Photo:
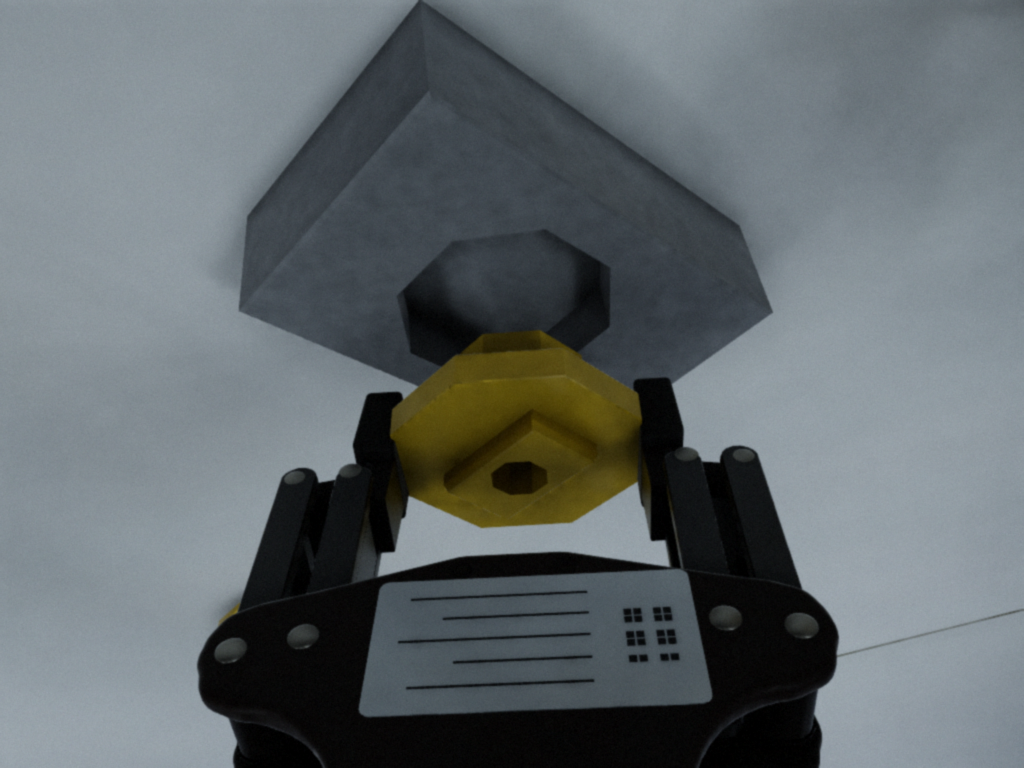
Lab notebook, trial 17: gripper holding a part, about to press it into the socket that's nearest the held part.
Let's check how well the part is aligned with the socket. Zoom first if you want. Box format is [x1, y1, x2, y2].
[300, 110, 710, 520]
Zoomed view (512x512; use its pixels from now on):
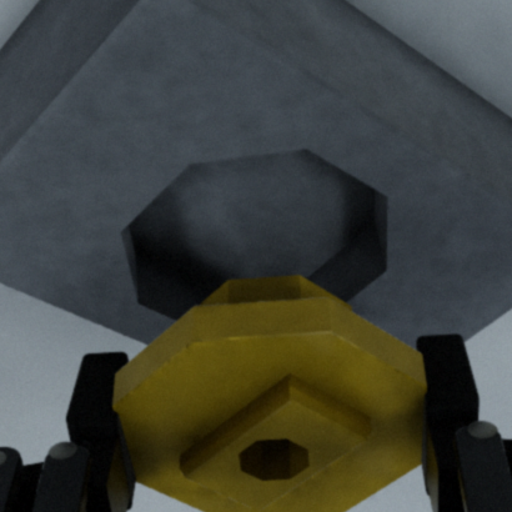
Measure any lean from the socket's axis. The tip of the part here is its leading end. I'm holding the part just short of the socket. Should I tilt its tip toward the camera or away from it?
Toward the camera.
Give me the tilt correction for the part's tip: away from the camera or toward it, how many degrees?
Toward the camera, 4°
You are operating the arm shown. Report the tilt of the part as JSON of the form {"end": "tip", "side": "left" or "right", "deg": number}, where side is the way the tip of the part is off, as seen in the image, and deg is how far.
{"end": "tip", "side": "right", "deg": 5}
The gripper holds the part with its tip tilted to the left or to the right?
The tip is tilted to the right.
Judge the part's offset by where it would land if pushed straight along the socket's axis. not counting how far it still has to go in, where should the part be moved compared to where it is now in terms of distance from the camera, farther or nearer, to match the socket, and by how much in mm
nearer, 2.5 mm
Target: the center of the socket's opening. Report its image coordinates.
(258, 252)
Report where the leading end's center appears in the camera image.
(270, 333)
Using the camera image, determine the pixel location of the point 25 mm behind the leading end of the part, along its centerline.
(273, 452)
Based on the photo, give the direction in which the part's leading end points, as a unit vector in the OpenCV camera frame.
[-0.02, -0.75, 0.66]
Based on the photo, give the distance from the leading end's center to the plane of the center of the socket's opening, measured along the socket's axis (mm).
16.7 mm
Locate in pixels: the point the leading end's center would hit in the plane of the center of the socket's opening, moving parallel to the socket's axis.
(259, 261)
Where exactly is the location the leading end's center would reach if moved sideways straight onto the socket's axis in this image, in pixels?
(269, 324)
